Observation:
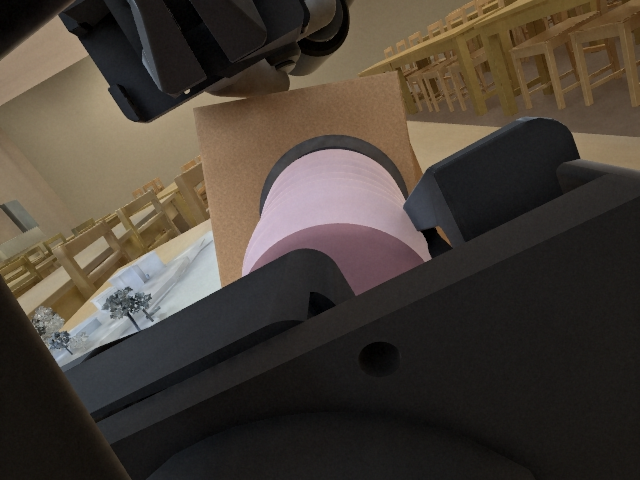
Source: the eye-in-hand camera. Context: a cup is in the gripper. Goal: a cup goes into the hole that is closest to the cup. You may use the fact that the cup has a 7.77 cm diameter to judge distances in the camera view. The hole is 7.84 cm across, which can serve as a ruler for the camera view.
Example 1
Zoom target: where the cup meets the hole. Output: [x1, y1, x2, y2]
[190, 100, 470, 380]
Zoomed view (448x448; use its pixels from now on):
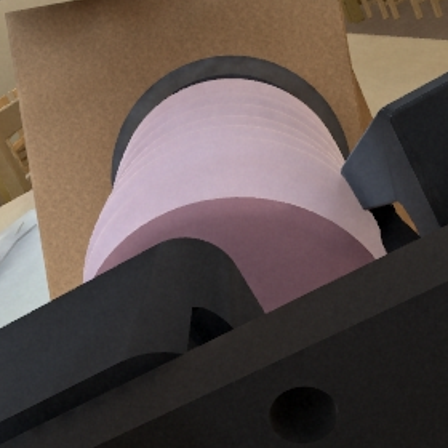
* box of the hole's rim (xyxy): [129, 74, 332, 276]
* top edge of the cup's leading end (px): [230, 78]
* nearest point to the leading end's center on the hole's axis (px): [230, 168]
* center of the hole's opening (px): [230, 174]
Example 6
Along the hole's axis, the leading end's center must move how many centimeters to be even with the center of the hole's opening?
Unclear from nearly end-on: probably 0.60 to 3.00 cm. A side view would settle it.
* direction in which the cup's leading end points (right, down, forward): [0.04, -0.36, 0.93]
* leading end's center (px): [230, 192]
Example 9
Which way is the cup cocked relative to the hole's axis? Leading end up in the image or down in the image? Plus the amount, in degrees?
up, 22°
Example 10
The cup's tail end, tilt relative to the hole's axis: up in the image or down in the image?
down
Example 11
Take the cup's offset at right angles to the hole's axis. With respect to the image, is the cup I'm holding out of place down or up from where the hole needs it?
down
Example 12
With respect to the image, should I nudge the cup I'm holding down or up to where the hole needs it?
up
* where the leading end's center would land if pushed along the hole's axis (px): [231, 196]
